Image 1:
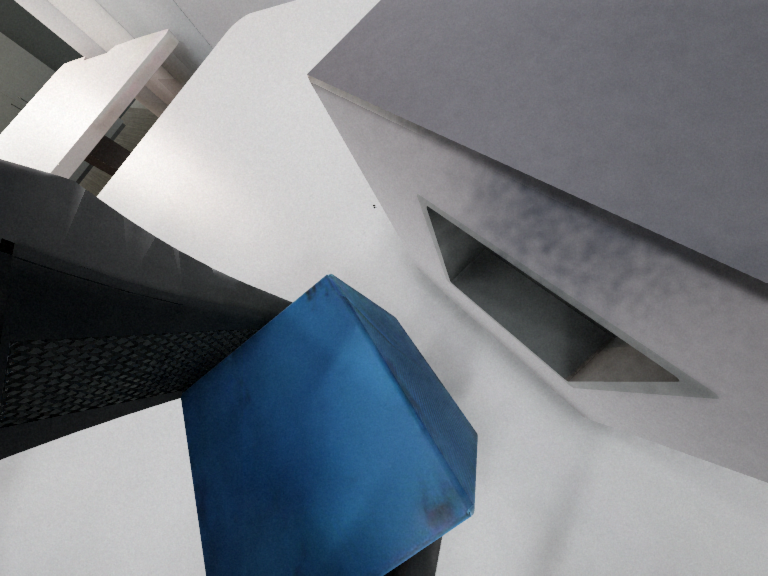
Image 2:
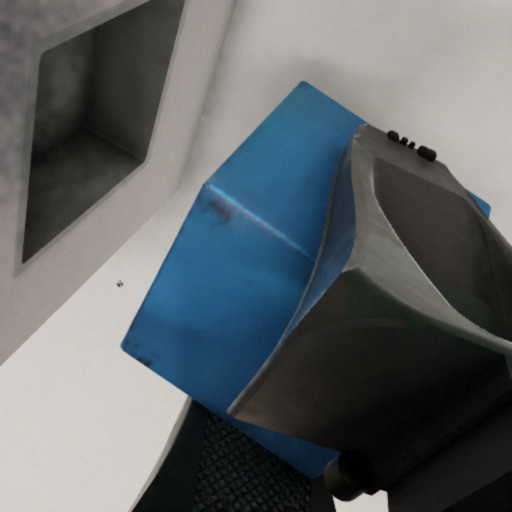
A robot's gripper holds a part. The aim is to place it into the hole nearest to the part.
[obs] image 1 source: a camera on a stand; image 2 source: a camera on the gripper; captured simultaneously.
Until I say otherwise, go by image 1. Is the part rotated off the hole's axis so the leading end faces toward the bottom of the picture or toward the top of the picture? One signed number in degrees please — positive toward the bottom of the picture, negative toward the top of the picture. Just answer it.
6.5
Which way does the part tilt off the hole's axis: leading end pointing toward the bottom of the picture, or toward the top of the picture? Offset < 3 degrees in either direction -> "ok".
Down
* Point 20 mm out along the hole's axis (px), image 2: (185,165)
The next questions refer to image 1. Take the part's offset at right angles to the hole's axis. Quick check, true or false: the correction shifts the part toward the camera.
False
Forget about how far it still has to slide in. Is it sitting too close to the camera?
Yes
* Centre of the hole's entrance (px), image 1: (506,306)
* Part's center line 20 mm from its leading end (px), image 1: (360,407)
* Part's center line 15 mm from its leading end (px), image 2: (269,250)
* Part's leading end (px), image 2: (211,210)
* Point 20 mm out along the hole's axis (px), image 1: (454,355)
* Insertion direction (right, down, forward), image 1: [0.72, -0.70, -0.02]
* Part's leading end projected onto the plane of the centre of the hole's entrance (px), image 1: (494,291)
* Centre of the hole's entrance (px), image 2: (106,121)
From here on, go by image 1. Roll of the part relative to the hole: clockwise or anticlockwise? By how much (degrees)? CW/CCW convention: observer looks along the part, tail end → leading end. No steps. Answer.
1.1 degrees clockwise
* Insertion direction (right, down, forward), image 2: [-0.87, -0.49, 0.09]
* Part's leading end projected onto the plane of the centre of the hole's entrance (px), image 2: (94,145)
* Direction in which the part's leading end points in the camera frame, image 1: [0.78, -0.62, -0.09]
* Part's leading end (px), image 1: (415,366)
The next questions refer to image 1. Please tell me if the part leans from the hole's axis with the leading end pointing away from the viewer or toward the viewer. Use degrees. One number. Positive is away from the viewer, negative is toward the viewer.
-1.6
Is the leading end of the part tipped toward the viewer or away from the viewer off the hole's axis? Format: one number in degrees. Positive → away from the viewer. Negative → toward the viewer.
-1.6
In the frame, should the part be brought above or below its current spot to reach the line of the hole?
Below
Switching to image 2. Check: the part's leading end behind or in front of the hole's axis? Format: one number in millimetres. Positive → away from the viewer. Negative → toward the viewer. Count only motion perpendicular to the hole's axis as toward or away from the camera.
0.1
